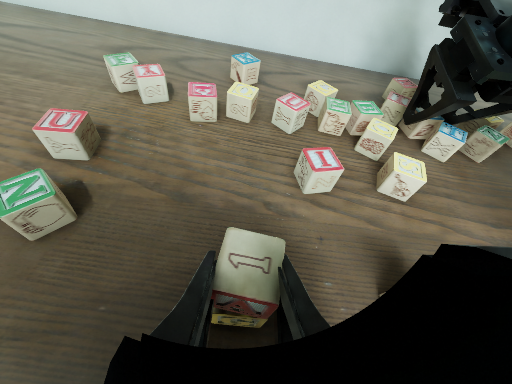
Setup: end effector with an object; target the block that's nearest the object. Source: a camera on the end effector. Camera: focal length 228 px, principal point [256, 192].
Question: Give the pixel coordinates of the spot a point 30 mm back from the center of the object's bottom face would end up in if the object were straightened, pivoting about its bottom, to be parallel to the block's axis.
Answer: [250, 262]
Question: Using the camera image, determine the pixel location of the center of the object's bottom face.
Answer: [244, 283]
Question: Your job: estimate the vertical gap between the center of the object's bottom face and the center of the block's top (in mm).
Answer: 2.0 mm
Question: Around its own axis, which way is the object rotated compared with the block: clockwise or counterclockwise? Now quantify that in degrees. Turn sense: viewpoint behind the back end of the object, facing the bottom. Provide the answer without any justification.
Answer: Clockwise, 6.7°
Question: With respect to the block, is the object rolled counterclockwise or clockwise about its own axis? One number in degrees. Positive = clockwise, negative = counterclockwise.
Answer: 6.7
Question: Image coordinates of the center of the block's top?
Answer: [242, 285]
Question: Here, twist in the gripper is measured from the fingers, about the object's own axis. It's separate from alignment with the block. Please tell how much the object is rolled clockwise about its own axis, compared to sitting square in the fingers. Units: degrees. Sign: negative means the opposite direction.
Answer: 9.6
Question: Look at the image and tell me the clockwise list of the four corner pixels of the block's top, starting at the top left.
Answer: [220, 255], [269, 261], [268, 319], [211, 313]
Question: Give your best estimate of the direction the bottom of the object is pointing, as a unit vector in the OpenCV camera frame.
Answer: [-0.15, 0.62, 0.77]
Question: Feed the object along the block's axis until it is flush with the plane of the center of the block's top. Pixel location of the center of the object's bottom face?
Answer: [243, 284]
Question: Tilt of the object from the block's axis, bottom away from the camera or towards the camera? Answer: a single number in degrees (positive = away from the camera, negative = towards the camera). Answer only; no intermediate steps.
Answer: -0.5
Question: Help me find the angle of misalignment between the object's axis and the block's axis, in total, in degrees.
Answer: 0.5°
